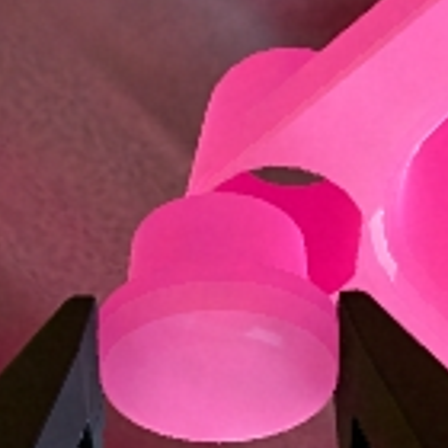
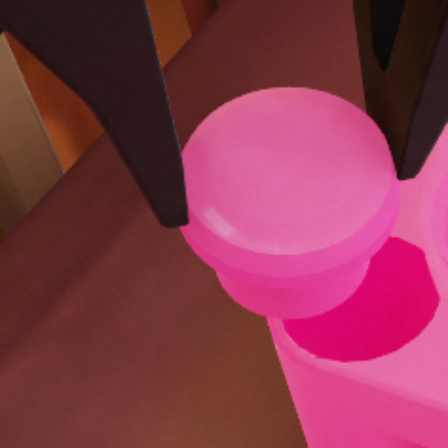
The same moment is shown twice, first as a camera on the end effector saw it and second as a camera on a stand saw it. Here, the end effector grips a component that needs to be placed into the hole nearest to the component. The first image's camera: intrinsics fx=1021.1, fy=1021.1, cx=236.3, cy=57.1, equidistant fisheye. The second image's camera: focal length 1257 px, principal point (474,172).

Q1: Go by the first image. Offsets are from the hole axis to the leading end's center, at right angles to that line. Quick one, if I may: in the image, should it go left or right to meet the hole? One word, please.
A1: right

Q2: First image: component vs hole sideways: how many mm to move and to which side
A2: 8 mm, right

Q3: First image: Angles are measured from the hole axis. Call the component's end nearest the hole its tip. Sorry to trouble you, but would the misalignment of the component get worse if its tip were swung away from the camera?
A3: No

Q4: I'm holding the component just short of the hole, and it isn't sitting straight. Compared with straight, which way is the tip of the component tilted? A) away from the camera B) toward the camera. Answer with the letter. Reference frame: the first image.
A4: B

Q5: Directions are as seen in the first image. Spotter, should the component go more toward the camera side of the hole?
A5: No

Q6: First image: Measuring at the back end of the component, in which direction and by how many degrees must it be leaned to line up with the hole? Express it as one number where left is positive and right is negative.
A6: +7.4°

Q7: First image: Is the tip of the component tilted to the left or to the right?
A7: The tip is tilted to the left.

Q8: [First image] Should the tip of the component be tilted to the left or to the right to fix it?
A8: The tip should be tilted to the right.
